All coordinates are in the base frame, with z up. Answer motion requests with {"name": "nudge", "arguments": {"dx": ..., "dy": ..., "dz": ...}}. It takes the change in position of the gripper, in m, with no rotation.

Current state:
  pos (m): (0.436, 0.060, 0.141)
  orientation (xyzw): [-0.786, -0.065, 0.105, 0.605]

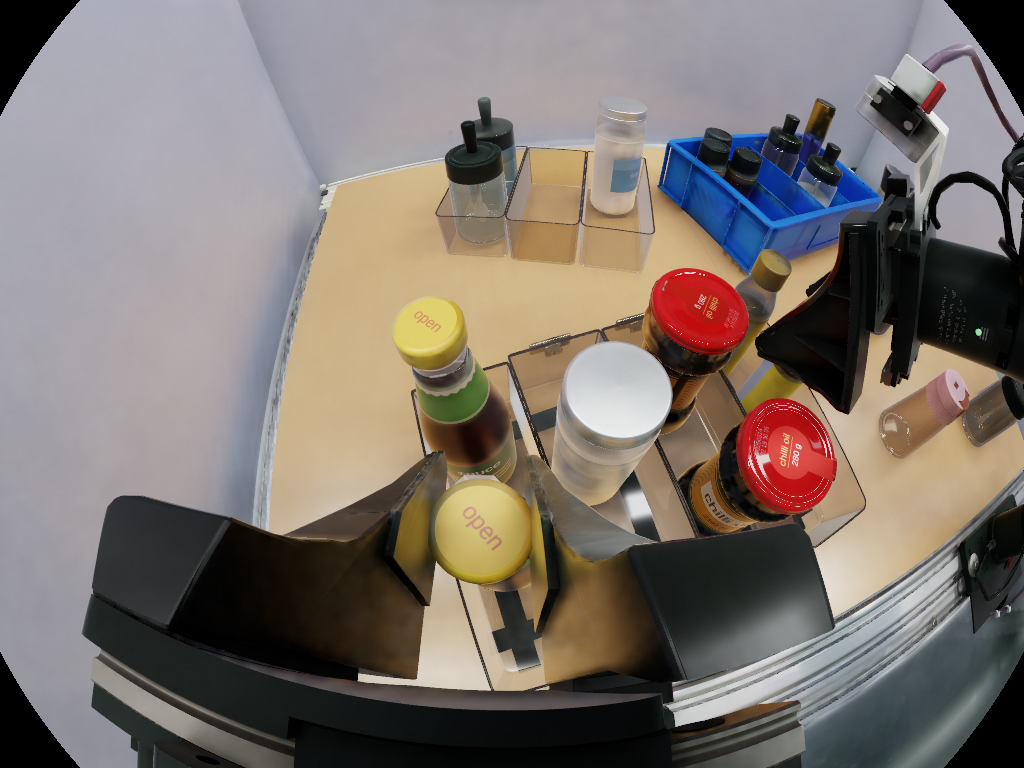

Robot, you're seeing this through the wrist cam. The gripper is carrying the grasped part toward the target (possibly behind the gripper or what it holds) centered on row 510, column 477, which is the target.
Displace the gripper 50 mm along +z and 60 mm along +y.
{"name": "nudge", "arguments": {"dx": 0.000, "dy": 0.060, "dz": 0.050}}
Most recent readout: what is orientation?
[-0.786, -0.065, 0.105, 0.605]
